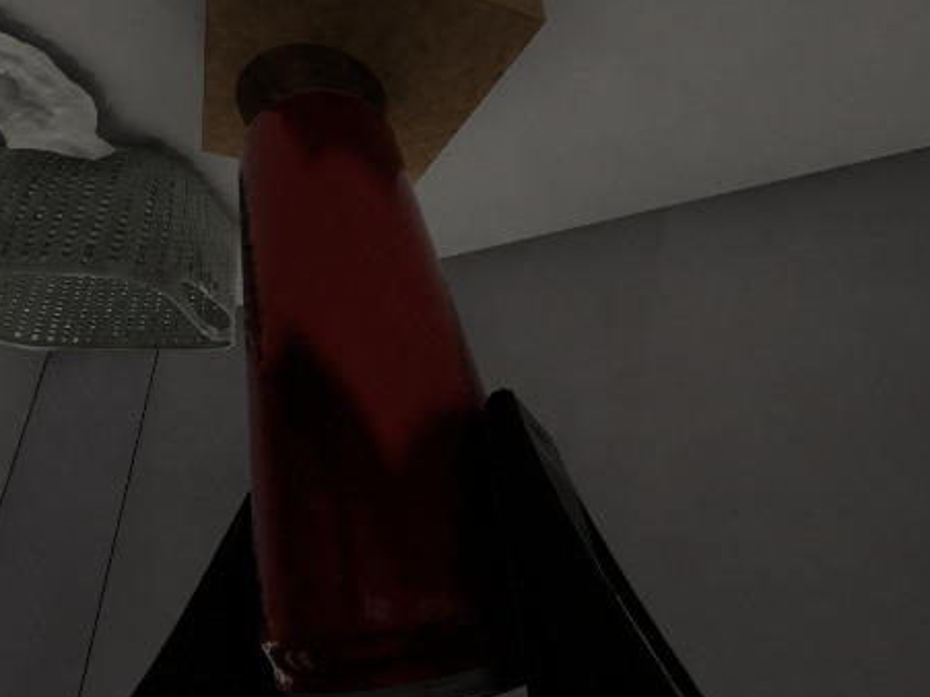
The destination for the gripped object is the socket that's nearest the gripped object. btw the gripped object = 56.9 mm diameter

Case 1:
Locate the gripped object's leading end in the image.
(316, 147)
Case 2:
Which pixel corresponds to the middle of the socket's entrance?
(311, 109)
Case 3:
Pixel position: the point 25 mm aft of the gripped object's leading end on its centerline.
(325, 196)
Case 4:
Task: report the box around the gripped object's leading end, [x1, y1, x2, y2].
[247, 86, 381, 196]
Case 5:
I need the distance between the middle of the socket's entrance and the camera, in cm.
18.1 cm
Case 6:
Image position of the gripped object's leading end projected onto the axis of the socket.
(308, 146)
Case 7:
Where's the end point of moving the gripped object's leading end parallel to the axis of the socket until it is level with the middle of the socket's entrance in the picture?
(319, 111)
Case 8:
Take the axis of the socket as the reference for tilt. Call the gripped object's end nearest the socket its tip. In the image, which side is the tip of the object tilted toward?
Left
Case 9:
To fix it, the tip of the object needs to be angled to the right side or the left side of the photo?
It needs to be angled to the right side.
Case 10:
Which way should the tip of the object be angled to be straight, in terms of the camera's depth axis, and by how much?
Toward the camera, 12°
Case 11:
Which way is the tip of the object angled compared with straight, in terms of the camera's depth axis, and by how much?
Away from the camera, 12°
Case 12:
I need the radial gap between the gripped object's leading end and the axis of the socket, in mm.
3.0
